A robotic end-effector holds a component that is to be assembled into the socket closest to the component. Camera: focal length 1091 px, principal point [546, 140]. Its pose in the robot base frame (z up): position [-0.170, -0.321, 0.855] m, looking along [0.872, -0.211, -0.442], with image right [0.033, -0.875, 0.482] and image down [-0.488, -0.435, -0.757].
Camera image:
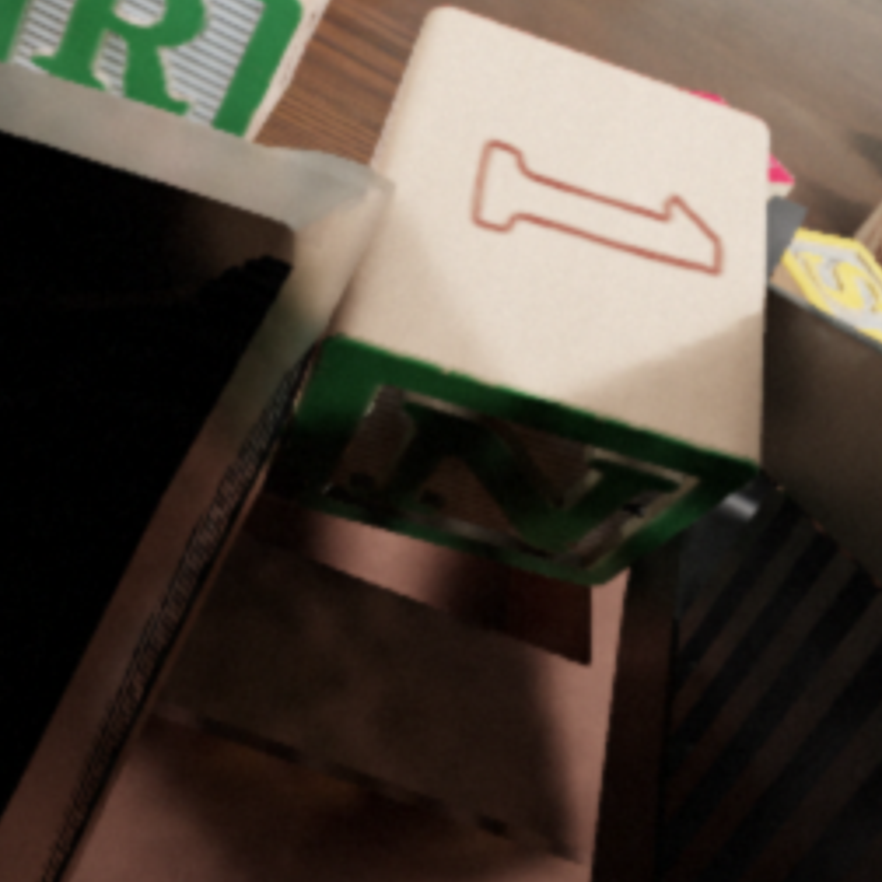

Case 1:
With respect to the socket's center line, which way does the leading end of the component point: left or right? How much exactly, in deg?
0°
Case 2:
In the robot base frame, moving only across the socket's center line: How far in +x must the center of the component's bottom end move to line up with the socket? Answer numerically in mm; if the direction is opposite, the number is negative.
+1
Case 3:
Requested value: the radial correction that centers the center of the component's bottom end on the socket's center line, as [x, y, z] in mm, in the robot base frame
[0.6, 0.1, 0.0]
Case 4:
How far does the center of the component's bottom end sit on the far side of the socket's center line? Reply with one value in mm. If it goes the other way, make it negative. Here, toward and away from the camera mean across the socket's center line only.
-1
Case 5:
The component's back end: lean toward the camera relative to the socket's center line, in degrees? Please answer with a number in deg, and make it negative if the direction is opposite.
+23
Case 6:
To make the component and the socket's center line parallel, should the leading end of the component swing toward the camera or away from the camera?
Toward
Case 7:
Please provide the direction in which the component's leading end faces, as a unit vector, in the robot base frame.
[0.36, -0.12, -0.92]
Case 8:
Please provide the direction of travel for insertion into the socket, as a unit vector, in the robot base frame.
[0.00, 0.00, -1.00]
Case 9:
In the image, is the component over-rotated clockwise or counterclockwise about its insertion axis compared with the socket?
counterclockwise
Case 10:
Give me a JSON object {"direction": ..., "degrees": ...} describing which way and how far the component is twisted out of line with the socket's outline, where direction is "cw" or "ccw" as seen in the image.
{"direction": "ccw", "degrees": 3}
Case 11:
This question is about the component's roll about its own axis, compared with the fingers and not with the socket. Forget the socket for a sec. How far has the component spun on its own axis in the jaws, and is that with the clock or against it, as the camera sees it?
3 degrees against the clock
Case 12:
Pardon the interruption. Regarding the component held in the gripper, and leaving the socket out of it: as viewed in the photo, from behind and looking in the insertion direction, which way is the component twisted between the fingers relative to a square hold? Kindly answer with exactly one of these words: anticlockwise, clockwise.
anticlockwise
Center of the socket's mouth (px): [430, 433]
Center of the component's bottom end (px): [469, 382]
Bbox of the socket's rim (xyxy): [194, 247, 593, 669]
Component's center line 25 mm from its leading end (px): [564, 243]
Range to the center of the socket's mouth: 10.7 cm
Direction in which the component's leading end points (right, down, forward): [-0.33, 0.57, 0.75]
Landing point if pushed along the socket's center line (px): [430, 438]
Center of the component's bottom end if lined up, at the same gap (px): [469, 377]
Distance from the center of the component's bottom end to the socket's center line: 1 mm
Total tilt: 23°
